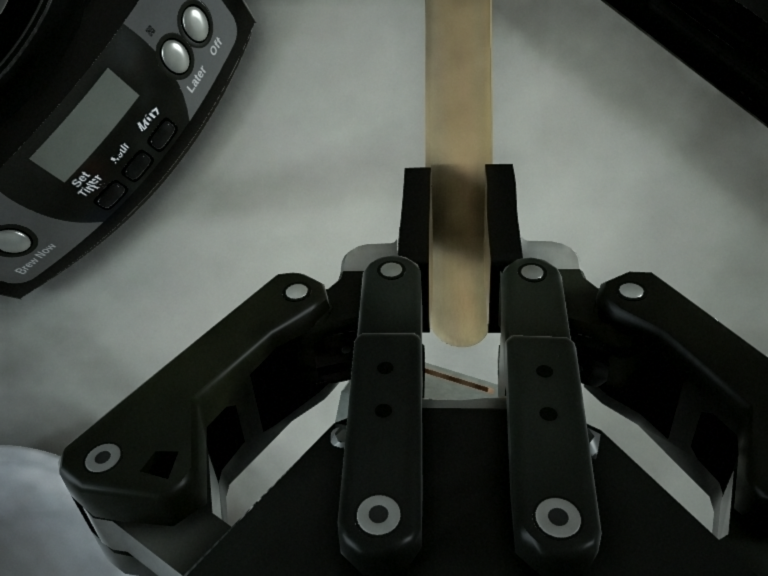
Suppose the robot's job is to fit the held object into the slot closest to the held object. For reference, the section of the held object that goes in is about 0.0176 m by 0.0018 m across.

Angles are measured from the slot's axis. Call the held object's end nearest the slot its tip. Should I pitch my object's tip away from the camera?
No.
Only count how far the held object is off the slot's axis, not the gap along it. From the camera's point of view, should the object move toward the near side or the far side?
Toward the near side.
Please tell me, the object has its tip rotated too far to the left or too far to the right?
Too far to the right.
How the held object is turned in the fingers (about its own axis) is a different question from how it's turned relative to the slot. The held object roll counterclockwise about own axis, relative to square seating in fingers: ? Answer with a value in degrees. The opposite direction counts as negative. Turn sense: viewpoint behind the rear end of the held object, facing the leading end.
-14
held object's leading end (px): x=458, y=345
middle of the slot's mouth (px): x=454, y=379
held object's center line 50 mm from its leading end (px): x=458, y=173
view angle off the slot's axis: 62 degrees
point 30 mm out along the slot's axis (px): x=482, y=278
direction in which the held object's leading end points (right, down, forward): [0.04, 0.90, 0.44]
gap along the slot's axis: 4.8 mm
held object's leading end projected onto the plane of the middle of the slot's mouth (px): x=454, y=360
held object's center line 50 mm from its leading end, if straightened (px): x=504, y=174
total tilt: 14 degrees
